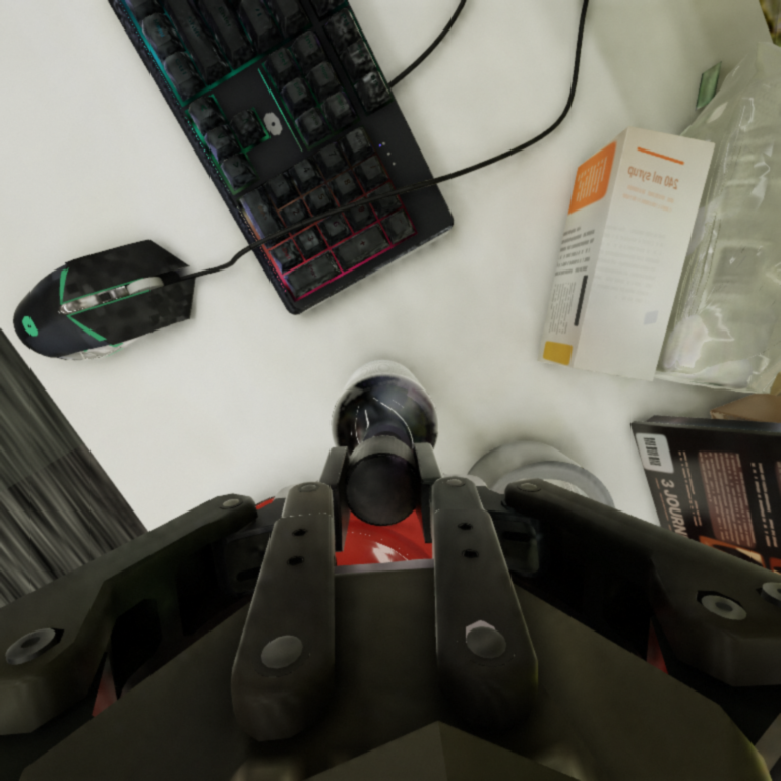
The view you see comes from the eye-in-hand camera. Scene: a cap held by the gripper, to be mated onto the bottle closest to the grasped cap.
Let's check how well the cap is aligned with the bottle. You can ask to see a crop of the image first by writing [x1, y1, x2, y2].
[300, 390, 440, 530]
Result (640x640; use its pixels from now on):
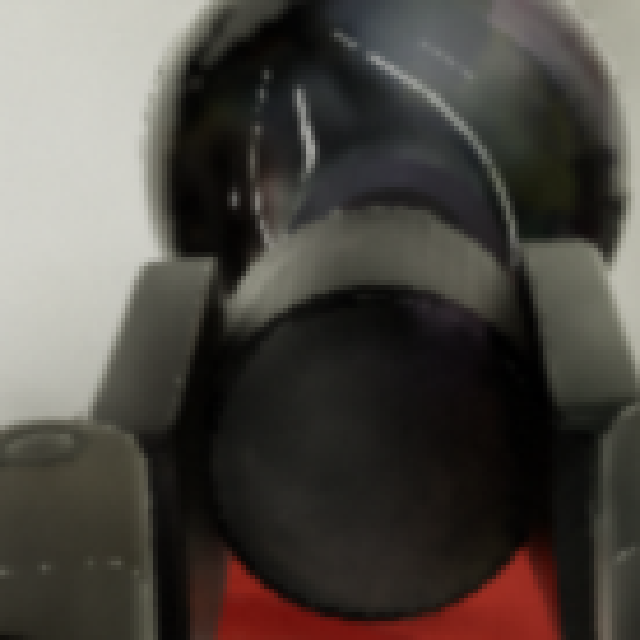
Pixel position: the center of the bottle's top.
[393, 268]
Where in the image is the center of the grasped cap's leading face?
[375, 361]
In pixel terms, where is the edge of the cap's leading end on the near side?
[368, 205]
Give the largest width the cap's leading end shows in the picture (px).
320
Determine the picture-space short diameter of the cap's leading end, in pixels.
302
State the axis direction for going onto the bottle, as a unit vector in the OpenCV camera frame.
[-0.03, -0.16, 0.99]
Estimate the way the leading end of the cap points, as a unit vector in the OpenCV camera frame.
[-0.03, -0.14, 0.99]
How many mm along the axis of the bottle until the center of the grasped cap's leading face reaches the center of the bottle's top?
24.5 mm
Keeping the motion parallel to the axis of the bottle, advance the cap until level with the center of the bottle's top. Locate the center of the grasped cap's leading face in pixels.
[373, 271]
